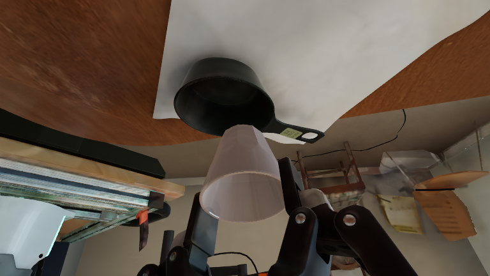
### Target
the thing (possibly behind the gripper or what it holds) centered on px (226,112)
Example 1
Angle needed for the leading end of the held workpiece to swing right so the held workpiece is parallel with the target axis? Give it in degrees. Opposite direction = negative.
0
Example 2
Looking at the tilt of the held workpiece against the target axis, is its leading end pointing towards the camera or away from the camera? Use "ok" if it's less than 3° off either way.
Away
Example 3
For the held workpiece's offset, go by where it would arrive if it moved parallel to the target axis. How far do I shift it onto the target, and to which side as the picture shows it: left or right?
13.4 mm to the left
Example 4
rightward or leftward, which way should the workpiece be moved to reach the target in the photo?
leftward
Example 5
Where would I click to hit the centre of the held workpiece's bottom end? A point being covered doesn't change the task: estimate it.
(242, 140)
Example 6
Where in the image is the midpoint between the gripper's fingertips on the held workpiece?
(245, 179)
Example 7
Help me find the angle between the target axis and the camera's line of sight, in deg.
51
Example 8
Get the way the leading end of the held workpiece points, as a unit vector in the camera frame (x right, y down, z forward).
[-0.05, -0.66, 0.75]
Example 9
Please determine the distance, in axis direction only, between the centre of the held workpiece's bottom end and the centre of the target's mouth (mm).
30.7
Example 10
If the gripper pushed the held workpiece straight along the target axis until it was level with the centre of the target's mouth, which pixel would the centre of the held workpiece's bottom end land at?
(240, 111)
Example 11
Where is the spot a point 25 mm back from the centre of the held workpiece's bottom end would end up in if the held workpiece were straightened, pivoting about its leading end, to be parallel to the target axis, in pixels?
(243, 168)
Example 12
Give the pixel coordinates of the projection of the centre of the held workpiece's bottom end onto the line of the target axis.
(226, 141)
